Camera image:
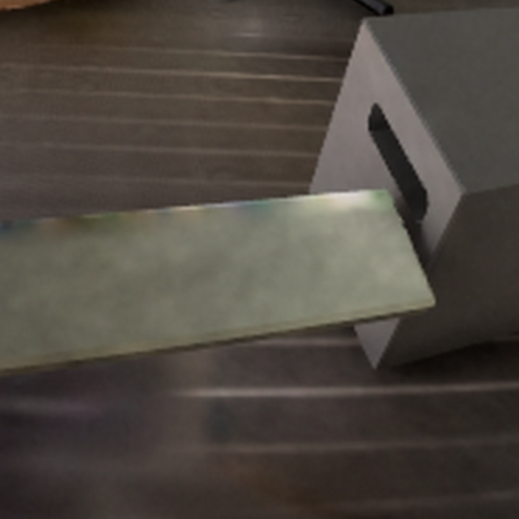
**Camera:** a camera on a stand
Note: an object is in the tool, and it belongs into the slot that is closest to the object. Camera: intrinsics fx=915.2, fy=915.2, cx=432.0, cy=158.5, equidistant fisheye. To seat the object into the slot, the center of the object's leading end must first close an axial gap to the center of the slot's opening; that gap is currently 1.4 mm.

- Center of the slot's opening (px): x=396, y=161
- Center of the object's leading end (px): x=412, y=250
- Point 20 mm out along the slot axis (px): x=280, y=179
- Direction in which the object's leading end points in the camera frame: [0.85, -0.09, 0.52]
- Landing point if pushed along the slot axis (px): x=419, y=248
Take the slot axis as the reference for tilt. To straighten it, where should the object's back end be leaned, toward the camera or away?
It should be leaned away from the camera.
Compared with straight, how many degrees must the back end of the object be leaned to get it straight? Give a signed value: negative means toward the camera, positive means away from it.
+2°
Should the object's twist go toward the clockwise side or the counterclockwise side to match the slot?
counterclockwise
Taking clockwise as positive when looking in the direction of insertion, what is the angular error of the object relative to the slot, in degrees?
11°
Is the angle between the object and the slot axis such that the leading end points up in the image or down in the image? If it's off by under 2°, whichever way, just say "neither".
Down
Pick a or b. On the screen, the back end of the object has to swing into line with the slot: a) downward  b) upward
a
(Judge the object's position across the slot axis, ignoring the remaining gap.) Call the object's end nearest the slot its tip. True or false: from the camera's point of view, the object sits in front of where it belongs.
True
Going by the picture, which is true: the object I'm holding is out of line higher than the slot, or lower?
lower
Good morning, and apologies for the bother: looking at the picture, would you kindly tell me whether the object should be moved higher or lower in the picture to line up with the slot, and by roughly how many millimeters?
Higher, by 14.3 mm
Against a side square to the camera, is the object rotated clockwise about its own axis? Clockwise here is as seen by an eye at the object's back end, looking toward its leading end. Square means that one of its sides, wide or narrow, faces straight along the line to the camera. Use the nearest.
No
